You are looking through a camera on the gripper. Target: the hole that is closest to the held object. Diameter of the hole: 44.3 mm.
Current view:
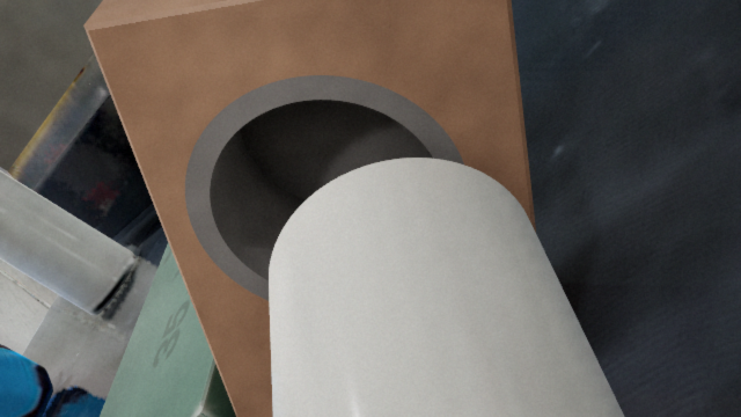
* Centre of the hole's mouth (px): (327, 205)
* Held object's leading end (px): (403, 272)
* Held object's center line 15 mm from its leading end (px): (418, 332)
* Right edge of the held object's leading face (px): (533, 269)
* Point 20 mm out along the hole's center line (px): (318, 271)
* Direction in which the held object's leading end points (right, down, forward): [-0.12, -0.54, 0.84]
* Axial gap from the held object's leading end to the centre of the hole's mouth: 25 mm
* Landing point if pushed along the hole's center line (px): (404, 187)
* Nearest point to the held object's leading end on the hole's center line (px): (316, 290)
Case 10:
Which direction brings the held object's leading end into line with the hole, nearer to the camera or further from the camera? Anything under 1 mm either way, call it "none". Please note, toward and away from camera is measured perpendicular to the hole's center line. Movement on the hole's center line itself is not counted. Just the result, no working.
Further
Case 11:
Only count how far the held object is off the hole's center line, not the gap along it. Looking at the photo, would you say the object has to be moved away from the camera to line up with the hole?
Yes
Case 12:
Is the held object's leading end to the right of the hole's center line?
Yes
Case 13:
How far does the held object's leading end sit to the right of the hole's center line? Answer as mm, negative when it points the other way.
14
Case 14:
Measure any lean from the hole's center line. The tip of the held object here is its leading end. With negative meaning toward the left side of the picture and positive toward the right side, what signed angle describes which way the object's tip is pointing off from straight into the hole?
-8°
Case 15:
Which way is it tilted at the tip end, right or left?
left
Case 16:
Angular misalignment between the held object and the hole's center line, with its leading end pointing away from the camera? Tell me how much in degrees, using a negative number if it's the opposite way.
2
